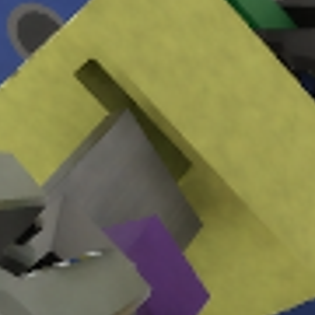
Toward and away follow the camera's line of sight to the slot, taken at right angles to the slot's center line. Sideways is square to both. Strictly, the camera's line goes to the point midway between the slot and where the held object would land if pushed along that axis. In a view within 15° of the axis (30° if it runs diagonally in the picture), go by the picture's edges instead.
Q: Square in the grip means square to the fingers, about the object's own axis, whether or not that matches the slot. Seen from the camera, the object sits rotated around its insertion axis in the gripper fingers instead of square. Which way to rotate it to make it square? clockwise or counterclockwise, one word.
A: counterclockwise
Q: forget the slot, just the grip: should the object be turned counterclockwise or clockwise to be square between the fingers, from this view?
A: counterclockwise
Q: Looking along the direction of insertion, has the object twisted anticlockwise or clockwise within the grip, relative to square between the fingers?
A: clockwise
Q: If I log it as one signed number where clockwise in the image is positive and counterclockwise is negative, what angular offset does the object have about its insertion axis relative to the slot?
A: 14°
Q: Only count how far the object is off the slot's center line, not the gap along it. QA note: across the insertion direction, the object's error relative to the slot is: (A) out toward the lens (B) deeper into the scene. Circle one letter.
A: B
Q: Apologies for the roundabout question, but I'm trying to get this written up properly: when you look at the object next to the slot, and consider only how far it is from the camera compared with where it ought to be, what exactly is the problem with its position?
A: It's too far from the camera
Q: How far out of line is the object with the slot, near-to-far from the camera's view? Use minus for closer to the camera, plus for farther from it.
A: +3.8 mm
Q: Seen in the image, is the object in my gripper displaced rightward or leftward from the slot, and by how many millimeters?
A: Rightward, 8.3 mm
